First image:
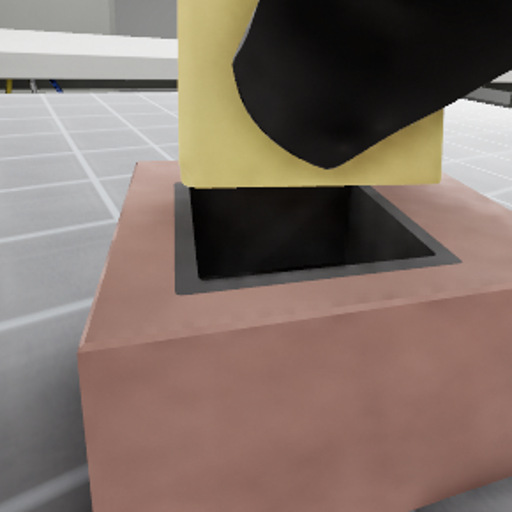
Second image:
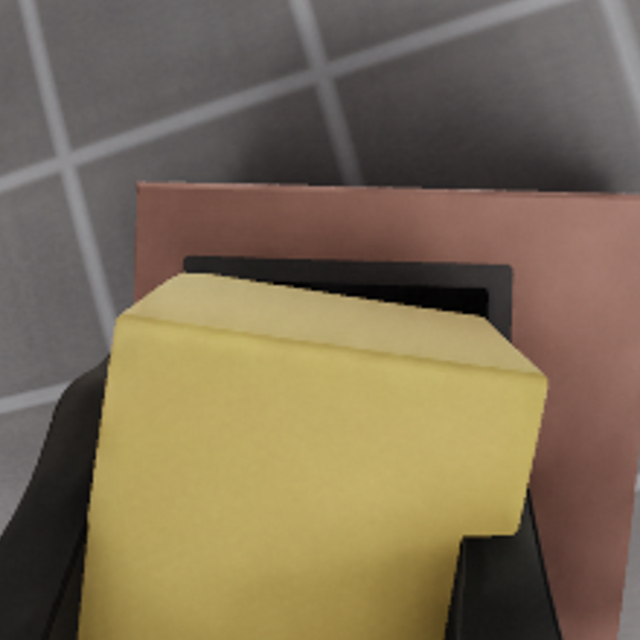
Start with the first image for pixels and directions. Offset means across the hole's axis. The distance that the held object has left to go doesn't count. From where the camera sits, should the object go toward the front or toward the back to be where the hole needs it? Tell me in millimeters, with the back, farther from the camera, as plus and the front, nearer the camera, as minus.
+2 mm
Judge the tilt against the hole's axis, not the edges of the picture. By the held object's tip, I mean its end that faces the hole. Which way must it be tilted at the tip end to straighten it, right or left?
left
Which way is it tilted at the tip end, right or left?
right
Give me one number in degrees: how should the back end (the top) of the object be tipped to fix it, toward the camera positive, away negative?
+11°
